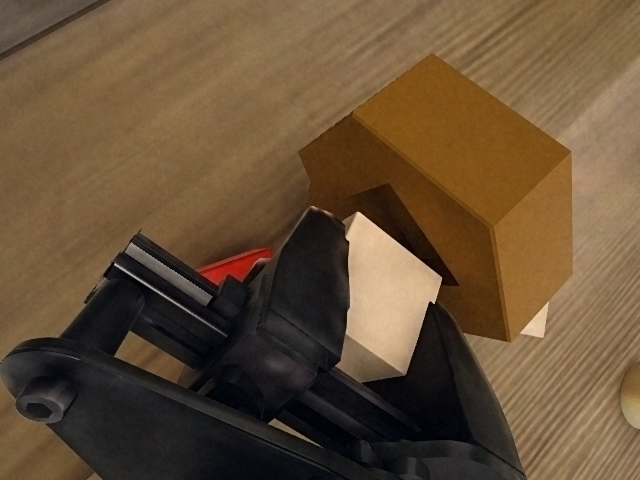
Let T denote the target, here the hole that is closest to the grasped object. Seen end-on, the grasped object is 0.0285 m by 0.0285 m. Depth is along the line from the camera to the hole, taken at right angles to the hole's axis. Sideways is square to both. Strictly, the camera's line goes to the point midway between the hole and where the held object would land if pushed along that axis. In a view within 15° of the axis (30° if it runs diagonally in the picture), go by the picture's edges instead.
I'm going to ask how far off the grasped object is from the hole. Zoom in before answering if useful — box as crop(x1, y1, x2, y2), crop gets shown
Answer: crop(210, 120, 480, 390)
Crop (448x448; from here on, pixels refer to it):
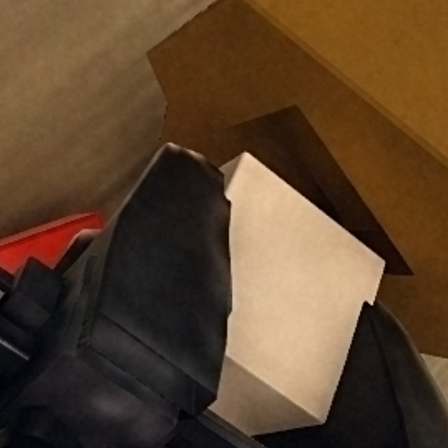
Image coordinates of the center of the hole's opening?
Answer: (304, 198)
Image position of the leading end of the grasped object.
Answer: (262, 234)
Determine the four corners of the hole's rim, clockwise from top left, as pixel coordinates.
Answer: (211, 132), (296, 104), (415, 276), (309, 269)
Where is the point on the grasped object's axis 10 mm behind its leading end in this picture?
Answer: (240, 284)
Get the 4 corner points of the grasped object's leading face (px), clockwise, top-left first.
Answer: (150, 211), (246, 149), (387, 261), (274, 302)
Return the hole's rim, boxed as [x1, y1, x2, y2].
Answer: [211, 104, 415, 276]
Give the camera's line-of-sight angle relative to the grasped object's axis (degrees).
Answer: 57°
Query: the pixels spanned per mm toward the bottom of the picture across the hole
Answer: 6.1
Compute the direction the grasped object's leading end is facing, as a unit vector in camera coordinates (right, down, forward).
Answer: [0.38, -0.75, 0.54]
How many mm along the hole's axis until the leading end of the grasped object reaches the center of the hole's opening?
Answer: 10 mm
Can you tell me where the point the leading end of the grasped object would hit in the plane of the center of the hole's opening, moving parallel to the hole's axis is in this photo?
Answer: (303, 197)
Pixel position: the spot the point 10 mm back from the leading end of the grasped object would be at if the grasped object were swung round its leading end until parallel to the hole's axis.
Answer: (217, 274)
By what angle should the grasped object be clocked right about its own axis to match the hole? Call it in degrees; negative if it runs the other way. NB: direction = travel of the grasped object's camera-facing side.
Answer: 3
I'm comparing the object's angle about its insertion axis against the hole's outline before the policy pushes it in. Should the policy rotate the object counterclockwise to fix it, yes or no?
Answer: No.
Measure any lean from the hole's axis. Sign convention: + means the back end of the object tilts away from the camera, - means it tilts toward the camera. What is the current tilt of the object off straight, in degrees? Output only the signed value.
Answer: -15
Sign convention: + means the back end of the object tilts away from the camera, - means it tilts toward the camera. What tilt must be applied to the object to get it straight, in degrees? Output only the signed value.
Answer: +15
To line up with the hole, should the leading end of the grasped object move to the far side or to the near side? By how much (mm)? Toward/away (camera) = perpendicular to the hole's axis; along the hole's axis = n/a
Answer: 0 mm
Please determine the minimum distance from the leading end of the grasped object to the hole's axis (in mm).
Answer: 0 mm
